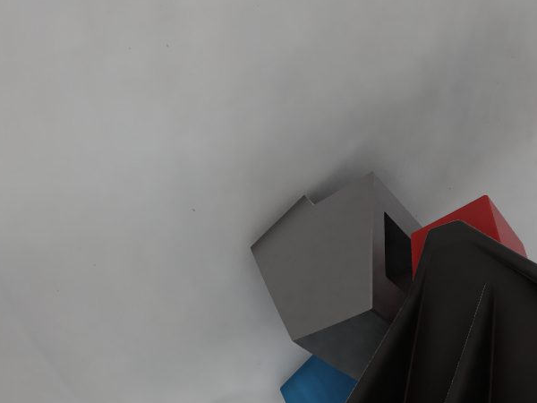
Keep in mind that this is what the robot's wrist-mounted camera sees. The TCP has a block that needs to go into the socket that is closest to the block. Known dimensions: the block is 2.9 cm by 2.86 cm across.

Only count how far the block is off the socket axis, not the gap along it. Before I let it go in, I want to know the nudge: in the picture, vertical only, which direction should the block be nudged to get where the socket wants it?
Up
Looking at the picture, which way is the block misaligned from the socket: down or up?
Down
